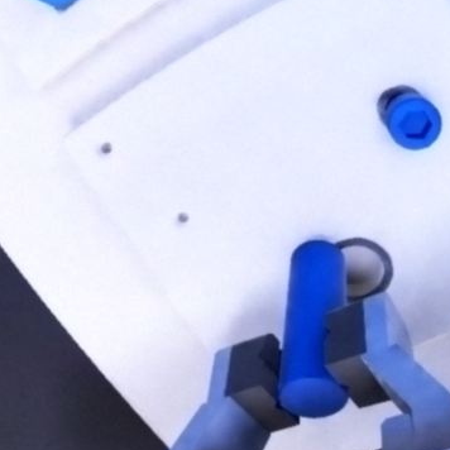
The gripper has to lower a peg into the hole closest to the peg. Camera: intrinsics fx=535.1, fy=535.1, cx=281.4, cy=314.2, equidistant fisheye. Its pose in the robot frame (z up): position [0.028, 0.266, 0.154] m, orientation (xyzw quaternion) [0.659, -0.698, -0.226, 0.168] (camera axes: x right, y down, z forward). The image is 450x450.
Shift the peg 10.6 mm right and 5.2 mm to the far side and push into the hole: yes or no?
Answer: No. Swing the peg's rear end 11 degrees to the near side, pivoting on its leading end. Then make that move, and slide it straight in.

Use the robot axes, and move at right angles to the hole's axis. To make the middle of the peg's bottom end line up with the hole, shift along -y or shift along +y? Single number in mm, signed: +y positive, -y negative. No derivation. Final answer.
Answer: -10.7

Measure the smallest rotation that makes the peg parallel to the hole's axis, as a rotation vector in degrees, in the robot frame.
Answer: [1, 11, 0]

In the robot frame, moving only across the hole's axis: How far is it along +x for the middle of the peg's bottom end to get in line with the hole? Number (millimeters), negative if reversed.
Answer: -4.9

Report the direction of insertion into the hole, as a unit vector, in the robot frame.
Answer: [0.00, 0.00, -1.00]

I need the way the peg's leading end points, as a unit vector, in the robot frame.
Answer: [0.19, -0.02, -0.98]
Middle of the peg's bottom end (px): (317,261)
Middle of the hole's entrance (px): (355,272)
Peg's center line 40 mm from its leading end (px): (314,367)
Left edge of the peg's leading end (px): (290,262)
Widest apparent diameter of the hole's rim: 58 px
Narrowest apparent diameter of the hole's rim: 51 px
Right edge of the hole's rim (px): (384,270)
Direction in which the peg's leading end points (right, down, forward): [0.07, -0.69, 0.72]
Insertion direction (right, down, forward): [0.06, -0.54, 0.84]
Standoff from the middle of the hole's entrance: 1.9 mm
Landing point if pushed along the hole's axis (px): (317,258)
